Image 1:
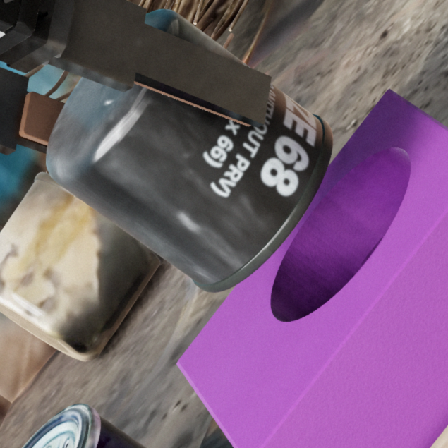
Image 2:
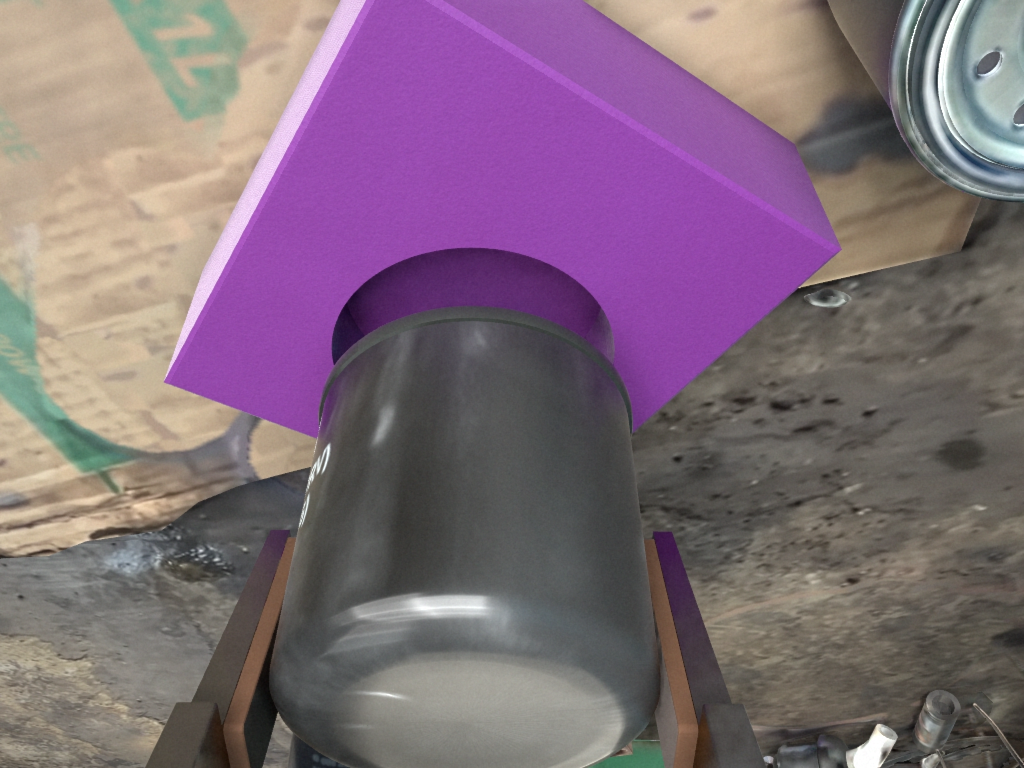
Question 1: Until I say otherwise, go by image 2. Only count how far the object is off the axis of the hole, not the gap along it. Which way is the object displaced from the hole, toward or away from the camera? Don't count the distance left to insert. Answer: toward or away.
toward
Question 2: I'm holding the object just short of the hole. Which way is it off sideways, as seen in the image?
Right.
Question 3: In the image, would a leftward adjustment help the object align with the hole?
Yes
